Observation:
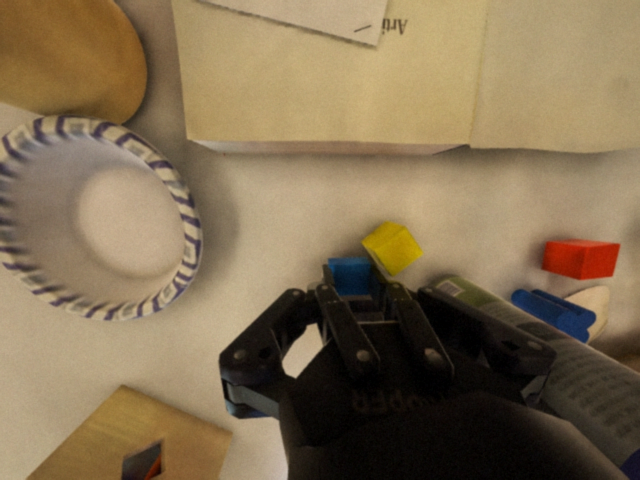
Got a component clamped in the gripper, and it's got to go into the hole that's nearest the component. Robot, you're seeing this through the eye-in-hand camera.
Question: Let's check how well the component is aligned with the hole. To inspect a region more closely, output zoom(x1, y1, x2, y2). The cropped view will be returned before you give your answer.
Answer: zoom(300, 220, 460, 380)
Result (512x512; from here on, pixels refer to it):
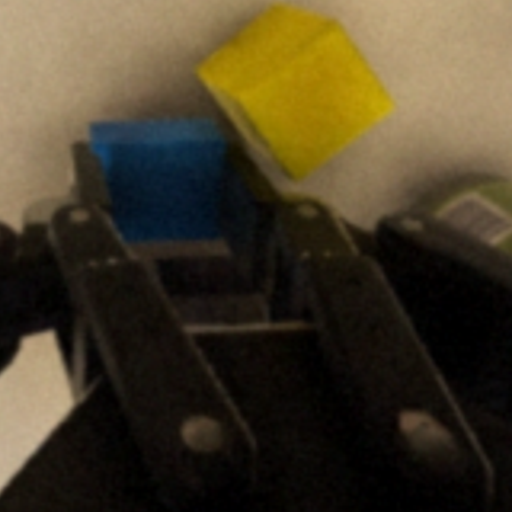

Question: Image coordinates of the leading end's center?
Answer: [153, 227]

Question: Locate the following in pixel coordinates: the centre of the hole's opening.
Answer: [228, 274]

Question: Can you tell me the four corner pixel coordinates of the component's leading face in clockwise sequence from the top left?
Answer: [89, 214], [208, 210], [222, 241], [92, 245]

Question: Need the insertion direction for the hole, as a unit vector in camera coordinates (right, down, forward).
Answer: [0.03, 0.98, 0.22]

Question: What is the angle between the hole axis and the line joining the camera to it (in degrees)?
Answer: 59

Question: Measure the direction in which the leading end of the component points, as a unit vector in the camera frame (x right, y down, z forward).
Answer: [0.03, 0.96, 0.28]

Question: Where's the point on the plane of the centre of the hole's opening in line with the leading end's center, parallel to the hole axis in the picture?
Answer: [152, 264]

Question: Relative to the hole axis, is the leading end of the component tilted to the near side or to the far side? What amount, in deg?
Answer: 4° to the far side

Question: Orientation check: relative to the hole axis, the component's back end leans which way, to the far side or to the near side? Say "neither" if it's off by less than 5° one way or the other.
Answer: neither

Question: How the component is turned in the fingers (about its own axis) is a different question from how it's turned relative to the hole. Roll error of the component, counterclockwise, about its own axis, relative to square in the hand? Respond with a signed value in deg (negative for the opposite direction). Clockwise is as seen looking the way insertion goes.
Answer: -2

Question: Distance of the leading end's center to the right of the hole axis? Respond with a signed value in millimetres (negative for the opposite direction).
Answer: -21.0

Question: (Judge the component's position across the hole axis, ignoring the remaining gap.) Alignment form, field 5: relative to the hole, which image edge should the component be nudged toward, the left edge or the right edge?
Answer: Right edge

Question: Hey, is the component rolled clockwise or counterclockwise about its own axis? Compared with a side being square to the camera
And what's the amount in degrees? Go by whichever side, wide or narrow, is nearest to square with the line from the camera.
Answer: 9° counterclockwise
